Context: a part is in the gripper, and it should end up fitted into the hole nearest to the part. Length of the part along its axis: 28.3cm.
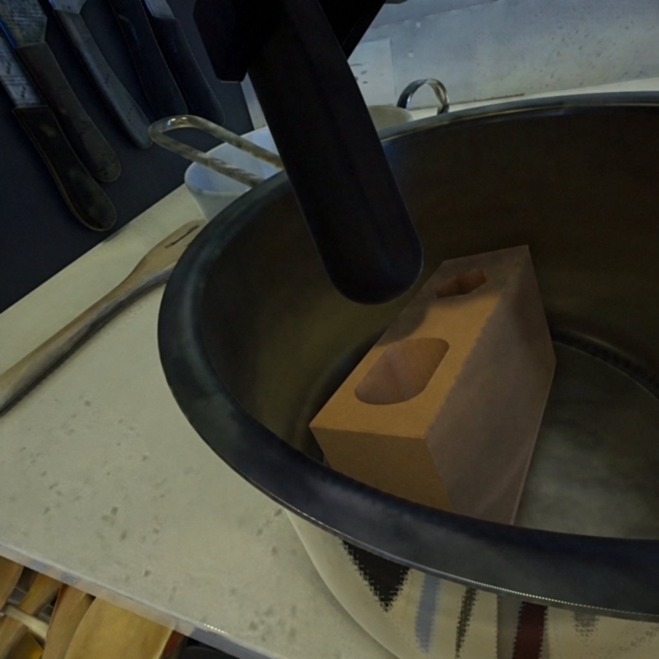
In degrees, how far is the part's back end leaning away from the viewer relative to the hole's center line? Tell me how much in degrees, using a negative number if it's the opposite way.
21
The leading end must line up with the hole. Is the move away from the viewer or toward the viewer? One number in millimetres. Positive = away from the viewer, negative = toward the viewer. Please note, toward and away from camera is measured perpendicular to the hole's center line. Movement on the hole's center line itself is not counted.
-9
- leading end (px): [392, 301]
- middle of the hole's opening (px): [401, 368]
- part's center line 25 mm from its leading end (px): [357, 218]
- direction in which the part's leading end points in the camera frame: [0.39, 0.92, 0.01]
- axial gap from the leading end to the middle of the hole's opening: 16 mm
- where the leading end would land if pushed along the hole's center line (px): [411, 348]
